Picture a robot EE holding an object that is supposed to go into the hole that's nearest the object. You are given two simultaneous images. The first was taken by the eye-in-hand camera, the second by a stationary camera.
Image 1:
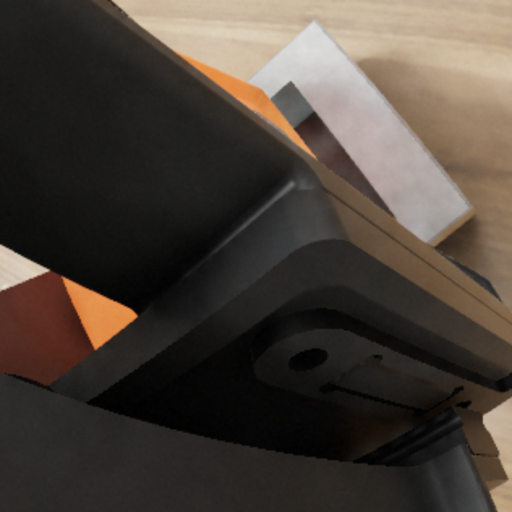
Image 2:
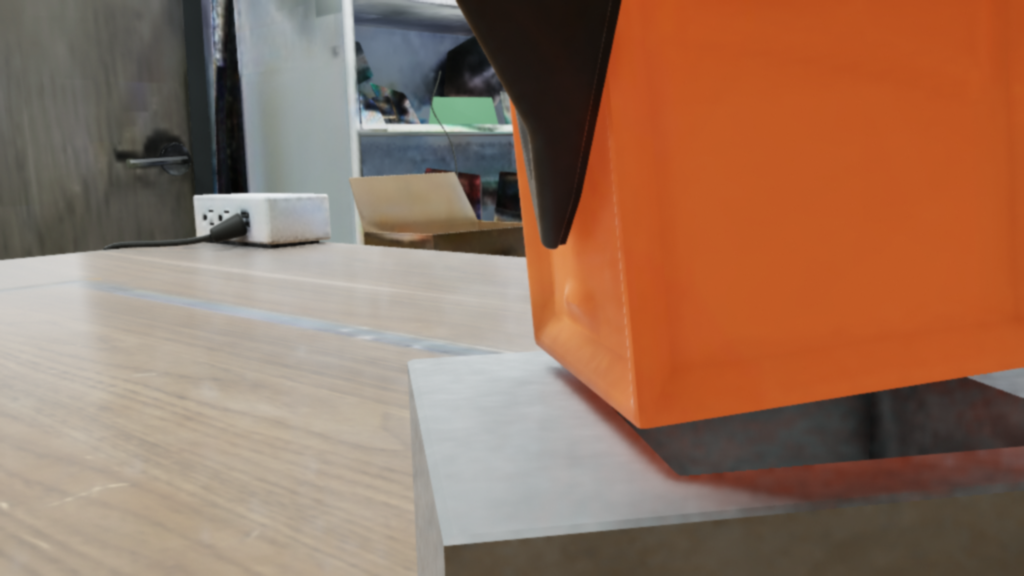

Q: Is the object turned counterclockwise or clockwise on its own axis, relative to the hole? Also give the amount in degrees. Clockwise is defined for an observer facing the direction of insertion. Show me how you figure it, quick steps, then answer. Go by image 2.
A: Across its leading end, its midline runs from x=575, y=379 to x=930, y=325
Matched to the hole, that would run from x=573, y=377 to x=934, y=326
So it's rolled about 2° counterclockwise
So: counterclockwise, 2°
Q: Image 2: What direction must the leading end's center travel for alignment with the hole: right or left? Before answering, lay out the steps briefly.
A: Leading end at x=759, y=351, hole at x=799, y=393
Gap along the axis ≈ 6.4 mm
Pushed straight in, it lands at x=758, y=395
Its miss has a component of 40.4 px left
Scale that way ≈ 7.33 px/mm
Offset = 40.4 / 7.33 = 5.5 mm
So: right
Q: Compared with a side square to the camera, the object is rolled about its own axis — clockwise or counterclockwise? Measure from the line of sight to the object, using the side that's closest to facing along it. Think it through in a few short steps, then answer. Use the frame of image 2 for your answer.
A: Across its leading end, its midline runs from x=575, y=379 to x=930, y=325
Square to the camera, that would run from x=572, y=360 to x=968, y=341
So it's rolled about 25° counterclockwise
So: counterclockwise
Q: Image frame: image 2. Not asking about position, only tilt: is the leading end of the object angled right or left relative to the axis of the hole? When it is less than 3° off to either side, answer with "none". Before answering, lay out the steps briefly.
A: Leading end at x=759, y=351
30 mm back along its center line: x=744, y=137
If it were straight, that would be at x=761, y=135
The difference has a component of 17.4 px left
At about 7.59 px/mm, that's 17.4 / 7.59 = 2.3 mm
Its tail end leans asin(2.3 / 30) = 4° that way, so its leading end points right
So: right
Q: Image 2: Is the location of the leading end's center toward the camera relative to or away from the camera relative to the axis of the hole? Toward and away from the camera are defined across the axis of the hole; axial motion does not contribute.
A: toward
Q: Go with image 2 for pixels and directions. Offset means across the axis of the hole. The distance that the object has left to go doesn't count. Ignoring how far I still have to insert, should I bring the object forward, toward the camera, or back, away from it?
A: I should bring it back.
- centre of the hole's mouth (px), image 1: x=273, y=203
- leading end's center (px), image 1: x=248, y=212
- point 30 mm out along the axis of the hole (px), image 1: x=225, y=196
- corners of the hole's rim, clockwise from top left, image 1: x=170, y=186, x=290, y=80, x=397, y=220, x=253, y=325
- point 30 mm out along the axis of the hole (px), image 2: x=803, y=181
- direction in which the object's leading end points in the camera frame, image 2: [0.11, 0.99, 0.14]
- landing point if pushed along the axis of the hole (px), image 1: x=258, y=213
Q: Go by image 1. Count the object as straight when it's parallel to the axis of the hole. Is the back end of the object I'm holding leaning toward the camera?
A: No.
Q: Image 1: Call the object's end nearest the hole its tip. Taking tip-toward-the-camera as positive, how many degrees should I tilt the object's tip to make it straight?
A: -4 degrees
